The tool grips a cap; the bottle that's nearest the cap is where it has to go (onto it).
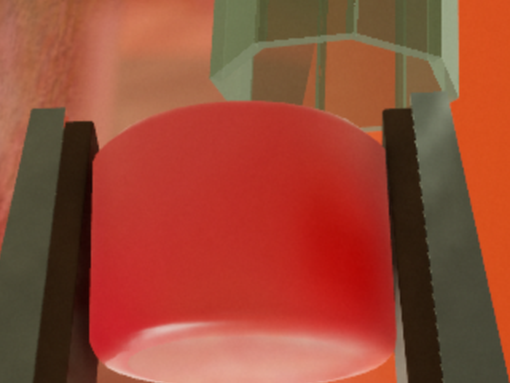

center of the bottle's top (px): [334, 88]
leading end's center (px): [239, 152]
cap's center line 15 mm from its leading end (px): [242, 287]
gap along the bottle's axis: 5.7 mm
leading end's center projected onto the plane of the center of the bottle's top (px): [242, 103]
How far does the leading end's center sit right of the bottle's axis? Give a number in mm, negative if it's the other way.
-9.7
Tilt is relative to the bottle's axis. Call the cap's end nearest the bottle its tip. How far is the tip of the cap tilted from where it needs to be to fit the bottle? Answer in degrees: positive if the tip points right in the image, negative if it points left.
-4°
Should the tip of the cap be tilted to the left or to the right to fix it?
The tip should be tilted to the right.
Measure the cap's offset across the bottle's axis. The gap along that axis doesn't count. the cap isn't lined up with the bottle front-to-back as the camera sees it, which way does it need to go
forward, toward the camera
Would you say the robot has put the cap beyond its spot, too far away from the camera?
Yes
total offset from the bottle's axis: 10.8 mm
